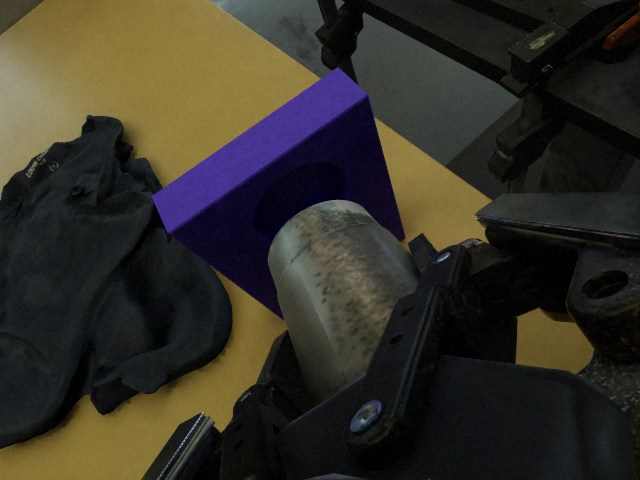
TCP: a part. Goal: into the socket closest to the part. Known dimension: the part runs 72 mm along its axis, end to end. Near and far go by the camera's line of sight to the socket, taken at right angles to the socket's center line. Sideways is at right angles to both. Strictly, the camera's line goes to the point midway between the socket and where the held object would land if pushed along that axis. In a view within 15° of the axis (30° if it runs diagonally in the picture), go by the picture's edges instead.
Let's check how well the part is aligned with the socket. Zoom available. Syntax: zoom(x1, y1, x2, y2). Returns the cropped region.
zoom(150, 120, 450, 420)
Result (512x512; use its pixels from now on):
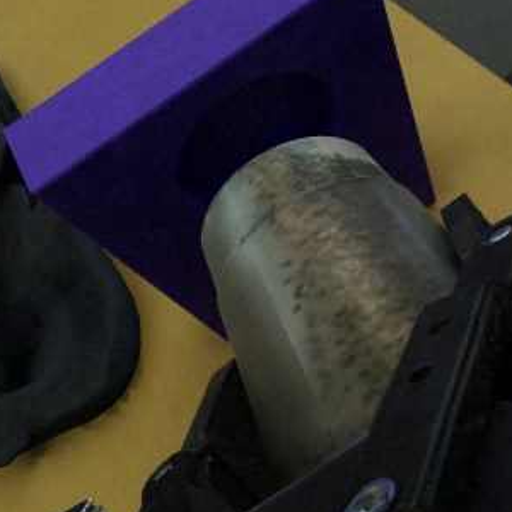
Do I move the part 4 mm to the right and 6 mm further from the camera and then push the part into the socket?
No. Tilt the part's tail end 2.6° to the right and 3.8° further from the camera, pivoting on its leading end. Then make that move, and guide it straight in.
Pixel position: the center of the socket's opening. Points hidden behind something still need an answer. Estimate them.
(263, 149)
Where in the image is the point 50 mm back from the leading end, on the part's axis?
(390, 370)
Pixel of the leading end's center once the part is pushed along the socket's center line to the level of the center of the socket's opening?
(244, 146)
